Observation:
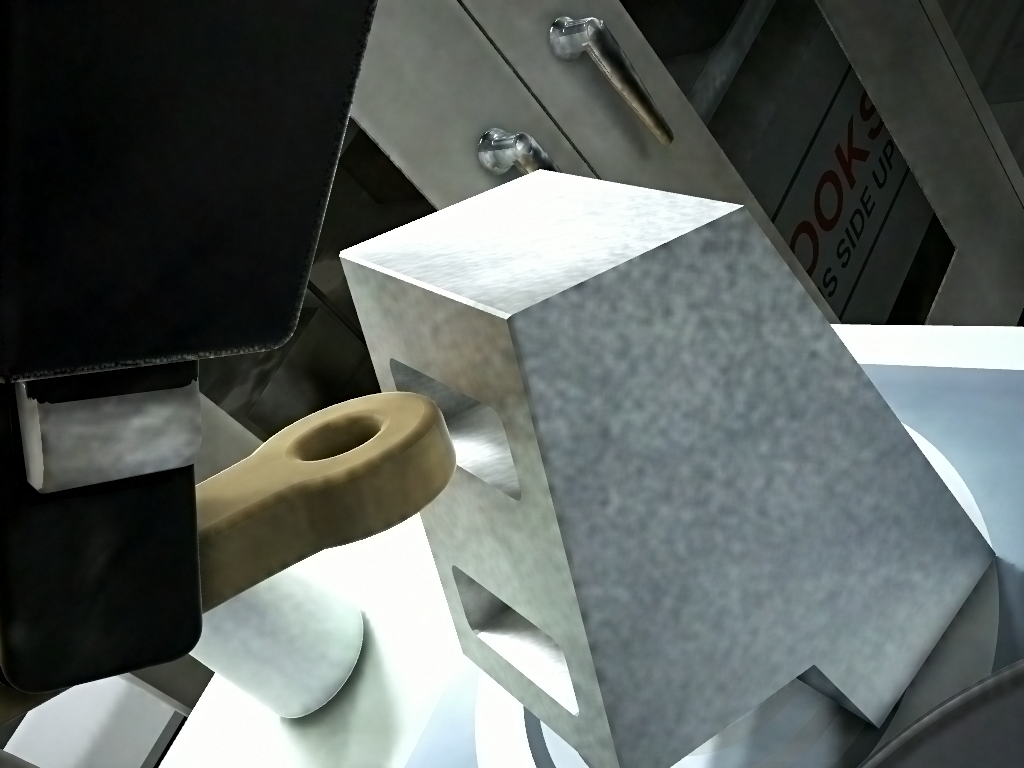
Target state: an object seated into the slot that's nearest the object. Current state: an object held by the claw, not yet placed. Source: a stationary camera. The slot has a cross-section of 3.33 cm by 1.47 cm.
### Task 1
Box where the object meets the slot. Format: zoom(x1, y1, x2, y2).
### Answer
zoom(170, 250, 590, 670)
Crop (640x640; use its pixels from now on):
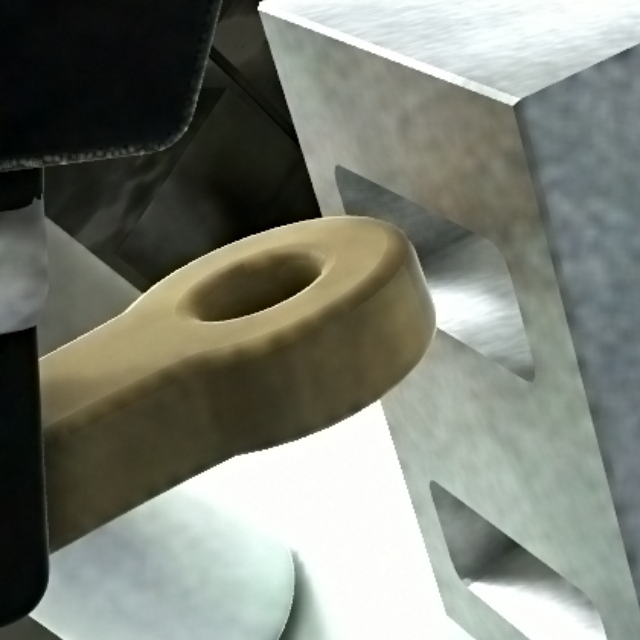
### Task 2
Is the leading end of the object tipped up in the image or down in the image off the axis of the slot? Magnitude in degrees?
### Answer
1.3° up
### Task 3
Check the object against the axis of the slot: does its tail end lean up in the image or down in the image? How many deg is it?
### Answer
1.3° down
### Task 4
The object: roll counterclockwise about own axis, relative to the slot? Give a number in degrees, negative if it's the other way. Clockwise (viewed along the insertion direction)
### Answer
5.2
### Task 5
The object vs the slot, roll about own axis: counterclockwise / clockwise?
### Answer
counterclockwise
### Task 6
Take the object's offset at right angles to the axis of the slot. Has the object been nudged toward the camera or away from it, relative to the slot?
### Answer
Toward it
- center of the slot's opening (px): (428, 267)
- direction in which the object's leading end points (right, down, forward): [0.80, -0.43, 0.42]
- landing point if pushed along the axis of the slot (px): (430, 248)
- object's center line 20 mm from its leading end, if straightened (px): (217, 355)
